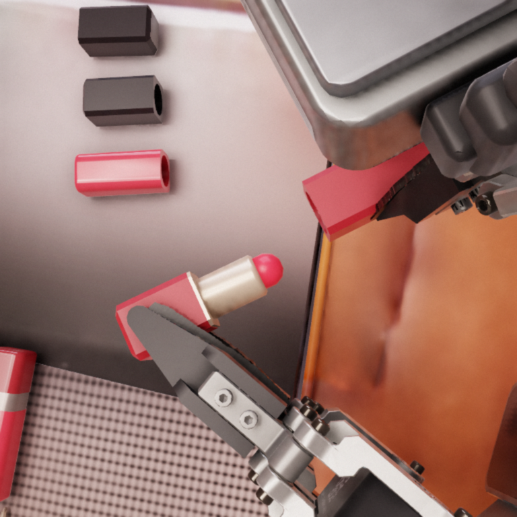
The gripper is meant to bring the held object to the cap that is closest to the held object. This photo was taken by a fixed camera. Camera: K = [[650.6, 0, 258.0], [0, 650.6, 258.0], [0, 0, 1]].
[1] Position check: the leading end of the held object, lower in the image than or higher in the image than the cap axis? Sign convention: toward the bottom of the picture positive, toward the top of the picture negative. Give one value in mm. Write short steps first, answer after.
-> Leading end at [281, 263], cap at [316, 212]
Gap along the axis ≈ 18.8 mm
Pushed straight in, it lands at [329, 239]
Its miss has a component of 29.3 px toward the bottom of the picture
Scale that way ≈ 2.87 px/mm
Offset = 29.3 / 2.87 = 10.2 mm
Answer: +10.2
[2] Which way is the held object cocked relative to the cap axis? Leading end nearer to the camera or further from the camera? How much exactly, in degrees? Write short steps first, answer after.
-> Leading end at [281, 263]
50 mm back along its center line: [153, 324]
If it were straight, that would be at [155, 326]
The difference has a component of 0.9 px nearer to the camera
At about 0.65 px/mm, that's 0.9 / 0.65 = 1.4 mm
Its back end leans asin(1.4 / 50) = 2° that way, so its leading end points further from the camera
Answer: 2° further
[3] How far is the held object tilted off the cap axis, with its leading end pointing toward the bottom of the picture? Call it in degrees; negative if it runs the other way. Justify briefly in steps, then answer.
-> Leading end at [281, 263]
50 mm back along its center line: [153, 324]
If it were straight, that would be at [155, 326]
The difference has a component of 2.8 px toward the top of the picture
At about 2.83 px/mm, that's 2.8 / 2.83 = 1.0 mm
Its back end leans asin(1.0 / 50) = 1° that way, so its leading end points toward the bottom of the picture
Answer: +1
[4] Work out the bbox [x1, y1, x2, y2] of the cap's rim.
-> [305, 191, 327, 233]
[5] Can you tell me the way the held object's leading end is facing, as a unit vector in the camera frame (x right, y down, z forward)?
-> [0.90, -0.43, -0.01]
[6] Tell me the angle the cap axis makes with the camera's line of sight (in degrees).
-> 86
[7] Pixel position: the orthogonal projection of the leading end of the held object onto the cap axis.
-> [267, 237]
